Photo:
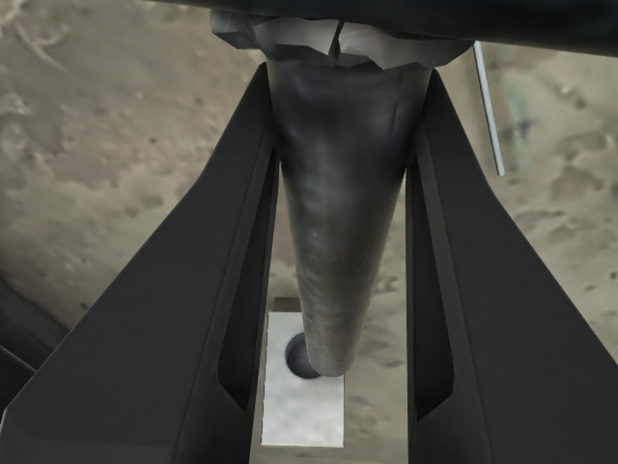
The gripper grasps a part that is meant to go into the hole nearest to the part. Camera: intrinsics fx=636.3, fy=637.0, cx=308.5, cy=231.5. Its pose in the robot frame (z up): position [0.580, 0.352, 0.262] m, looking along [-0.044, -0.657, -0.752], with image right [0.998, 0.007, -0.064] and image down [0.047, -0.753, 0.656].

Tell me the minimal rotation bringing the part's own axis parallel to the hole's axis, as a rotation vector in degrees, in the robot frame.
[-1, 0, 0]
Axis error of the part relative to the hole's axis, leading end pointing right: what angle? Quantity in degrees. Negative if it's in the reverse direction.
-0.4
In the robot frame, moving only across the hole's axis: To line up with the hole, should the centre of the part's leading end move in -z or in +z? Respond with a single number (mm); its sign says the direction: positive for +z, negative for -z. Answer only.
-0.9
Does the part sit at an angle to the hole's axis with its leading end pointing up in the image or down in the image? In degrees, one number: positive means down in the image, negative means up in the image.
-1.0
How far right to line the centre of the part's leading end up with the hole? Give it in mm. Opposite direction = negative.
-12.3
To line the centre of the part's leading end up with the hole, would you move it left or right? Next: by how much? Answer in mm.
Left, 12.3 mm
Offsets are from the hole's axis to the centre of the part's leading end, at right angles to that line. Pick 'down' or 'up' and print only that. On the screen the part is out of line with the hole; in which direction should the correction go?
up
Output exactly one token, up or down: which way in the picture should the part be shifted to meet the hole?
up
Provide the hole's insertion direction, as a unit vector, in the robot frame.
[0.00, -0.89, -0.45]
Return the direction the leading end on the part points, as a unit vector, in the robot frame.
[-0.01, -0.88, -0.47]
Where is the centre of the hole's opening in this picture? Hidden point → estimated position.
(308, 354)
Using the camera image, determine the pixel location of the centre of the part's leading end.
(331, 353)
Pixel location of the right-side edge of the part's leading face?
(355, 353)
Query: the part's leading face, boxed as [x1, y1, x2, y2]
[307, 329, 355, 377]
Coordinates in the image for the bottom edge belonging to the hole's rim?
(308, 379)
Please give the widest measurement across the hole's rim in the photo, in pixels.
48 px
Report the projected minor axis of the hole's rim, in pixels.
47 px
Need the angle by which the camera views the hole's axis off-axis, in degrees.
11.1°
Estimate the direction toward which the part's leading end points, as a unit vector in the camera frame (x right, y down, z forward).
[0.02, 0.36, 0.93]
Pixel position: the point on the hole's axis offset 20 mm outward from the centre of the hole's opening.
(307, 347)
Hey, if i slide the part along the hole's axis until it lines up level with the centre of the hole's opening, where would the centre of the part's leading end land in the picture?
(331, 358)
